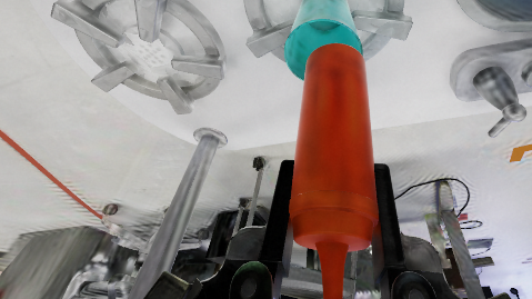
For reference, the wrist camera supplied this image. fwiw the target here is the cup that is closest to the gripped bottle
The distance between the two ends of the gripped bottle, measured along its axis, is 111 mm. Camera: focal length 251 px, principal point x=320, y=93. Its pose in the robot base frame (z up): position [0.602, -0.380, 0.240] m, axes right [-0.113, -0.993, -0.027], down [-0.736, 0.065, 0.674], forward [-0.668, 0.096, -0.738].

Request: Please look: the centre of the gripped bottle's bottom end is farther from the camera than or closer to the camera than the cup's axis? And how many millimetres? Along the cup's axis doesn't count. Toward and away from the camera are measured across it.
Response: Farther, 3 mm

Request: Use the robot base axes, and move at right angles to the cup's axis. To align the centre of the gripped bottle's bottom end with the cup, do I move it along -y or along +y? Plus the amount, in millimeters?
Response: +y, 7 mm

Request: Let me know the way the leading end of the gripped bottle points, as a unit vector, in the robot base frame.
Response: [0.06, -0.03, -1.00]

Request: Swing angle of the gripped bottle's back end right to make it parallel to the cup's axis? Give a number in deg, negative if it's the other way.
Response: 2

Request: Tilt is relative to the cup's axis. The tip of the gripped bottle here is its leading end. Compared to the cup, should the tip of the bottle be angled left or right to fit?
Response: Left.

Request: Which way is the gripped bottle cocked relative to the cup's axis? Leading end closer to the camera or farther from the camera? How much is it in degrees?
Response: Closer, 4°

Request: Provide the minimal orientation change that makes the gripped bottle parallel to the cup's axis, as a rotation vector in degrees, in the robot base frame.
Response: [2, 3, 0]
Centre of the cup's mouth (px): x=323, y=56
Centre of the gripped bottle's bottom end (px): x=335, y=66
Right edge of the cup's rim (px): x=361, y=56
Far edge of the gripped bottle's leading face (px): x=335, y=87
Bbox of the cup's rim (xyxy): [286, 21, 360, 84]
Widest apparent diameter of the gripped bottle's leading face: 59 px
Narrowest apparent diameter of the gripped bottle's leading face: 46 px
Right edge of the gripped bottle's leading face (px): x=365, y=67
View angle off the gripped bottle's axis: 40°
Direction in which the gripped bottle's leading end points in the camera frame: [0.05, -0.72, 0.69]
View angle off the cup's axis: 34°
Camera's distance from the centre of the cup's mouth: 15.7 cm
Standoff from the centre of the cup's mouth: 7 mm
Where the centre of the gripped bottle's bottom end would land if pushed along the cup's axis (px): x=335, y=60
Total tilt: 4°
